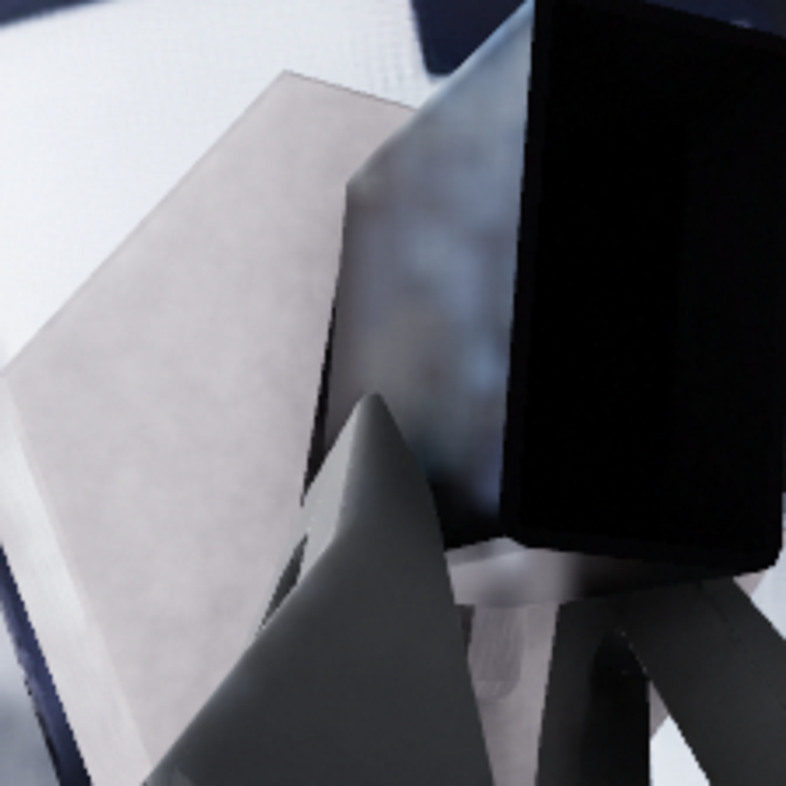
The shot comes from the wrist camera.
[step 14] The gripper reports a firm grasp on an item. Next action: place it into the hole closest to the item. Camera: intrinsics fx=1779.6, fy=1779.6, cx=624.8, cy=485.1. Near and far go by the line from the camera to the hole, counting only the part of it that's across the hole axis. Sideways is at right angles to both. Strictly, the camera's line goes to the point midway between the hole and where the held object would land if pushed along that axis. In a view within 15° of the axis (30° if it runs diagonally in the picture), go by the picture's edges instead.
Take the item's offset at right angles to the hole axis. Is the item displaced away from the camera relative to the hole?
Yes
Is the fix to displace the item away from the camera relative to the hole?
No
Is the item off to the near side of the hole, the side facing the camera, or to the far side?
far
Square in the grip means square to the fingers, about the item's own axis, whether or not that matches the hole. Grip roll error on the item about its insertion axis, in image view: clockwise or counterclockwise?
counterclockwise
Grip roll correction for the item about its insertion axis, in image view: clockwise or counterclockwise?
clockwise
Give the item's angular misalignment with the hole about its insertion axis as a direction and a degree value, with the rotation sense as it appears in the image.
anticlockwise 4 deg
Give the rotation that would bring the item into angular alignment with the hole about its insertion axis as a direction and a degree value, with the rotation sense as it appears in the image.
clockwise 4 deg
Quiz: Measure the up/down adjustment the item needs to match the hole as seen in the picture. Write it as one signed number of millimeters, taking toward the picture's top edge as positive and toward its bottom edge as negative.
-6.5 mm
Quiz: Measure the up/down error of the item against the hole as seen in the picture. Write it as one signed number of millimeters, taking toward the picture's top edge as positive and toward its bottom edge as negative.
+6.5 mm
